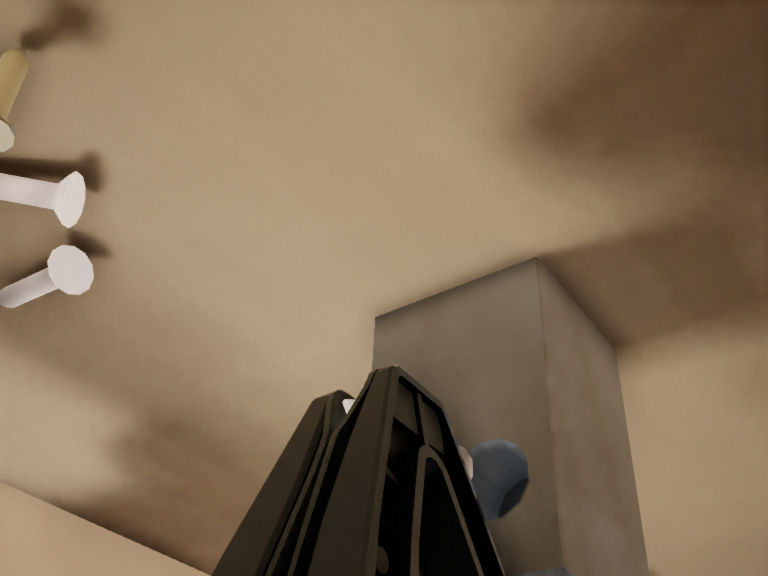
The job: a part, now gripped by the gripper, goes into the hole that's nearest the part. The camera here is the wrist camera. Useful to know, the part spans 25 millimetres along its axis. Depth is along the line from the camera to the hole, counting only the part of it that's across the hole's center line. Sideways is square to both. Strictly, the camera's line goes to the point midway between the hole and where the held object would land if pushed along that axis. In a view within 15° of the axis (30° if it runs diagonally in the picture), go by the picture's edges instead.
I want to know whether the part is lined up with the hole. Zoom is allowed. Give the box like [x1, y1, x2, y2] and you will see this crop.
[270, 256, 590, 576]
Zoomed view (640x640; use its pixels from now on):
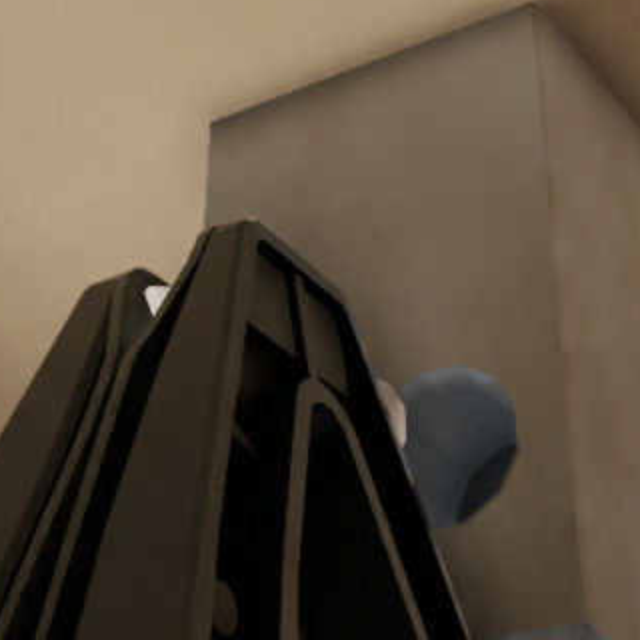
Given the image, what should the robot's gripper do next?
Tilt the part's tail end 2 degrees away from the camera, pivoting on its leading end. Shift the part 4 mm up in the image and 3 mm away from the camera. Then push it straight in.
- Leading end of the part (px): (351,438)
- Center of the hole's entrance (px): (439,446)
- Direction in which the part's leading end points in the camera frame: [0.55, 0.51, 0.66]
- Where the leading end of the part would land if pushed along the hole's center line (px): (438,502)
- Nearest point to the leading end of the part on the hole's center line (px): (354,379)
